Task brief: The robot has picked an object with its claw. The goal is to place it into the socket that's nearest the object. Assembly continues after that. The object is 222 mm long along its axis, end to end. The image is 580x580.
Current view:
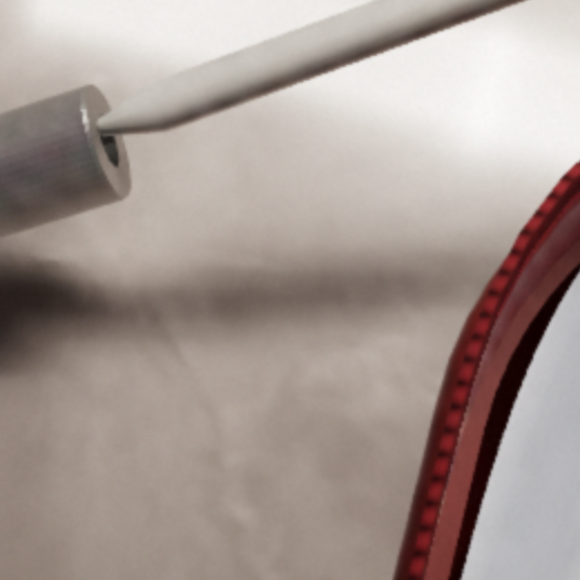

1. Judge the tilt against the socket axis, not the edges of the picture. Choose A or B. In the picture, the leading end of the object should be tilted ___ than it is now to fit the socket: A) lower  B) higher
B

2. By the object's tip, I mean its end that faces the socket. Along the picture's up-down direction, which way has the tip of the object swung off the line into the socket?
Downward

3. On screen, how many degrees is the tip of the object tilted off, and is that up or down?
2°, down

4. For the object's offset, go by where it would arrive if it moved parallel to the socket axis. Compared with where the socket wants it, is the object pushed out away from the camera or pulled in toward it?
Pulled in

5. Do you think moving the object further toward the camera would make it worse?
Yes

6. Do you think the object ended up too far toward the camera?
Yes

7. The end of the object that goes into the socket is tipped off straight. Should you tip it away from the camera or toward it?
away

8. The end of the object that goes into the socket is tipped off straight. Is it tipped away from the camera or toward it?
toward

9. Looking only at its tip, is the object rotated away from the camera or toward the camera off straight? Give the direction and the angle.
Toward the camera, 3°

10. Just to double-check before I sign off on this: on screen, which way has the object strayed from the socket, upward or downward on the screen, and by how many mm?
Upward, 2 mm
